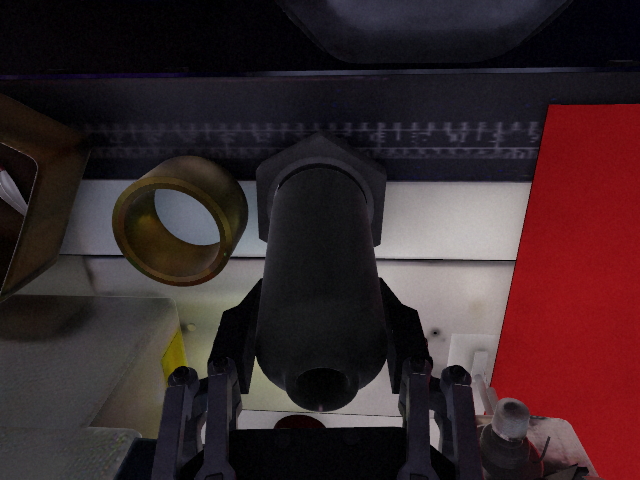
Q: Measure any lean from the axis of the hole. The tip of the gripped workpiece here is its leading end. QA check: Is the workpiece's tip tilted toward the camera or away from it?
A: The tip is tilted 3° toward the camera.

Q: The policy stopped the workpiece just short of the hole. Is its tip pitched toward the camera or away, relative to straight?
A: Its tip is pitched toward the camera.

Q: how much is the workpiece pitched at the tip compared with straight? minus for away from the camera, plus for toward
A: +3°

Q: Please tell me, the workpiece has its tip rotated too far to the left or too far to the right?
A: Too far to the left.

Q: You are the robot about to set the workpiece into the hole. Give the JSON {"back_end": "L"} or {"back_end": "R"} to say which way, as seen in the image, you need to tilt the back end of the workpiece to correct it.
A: {"back_end": "L"}
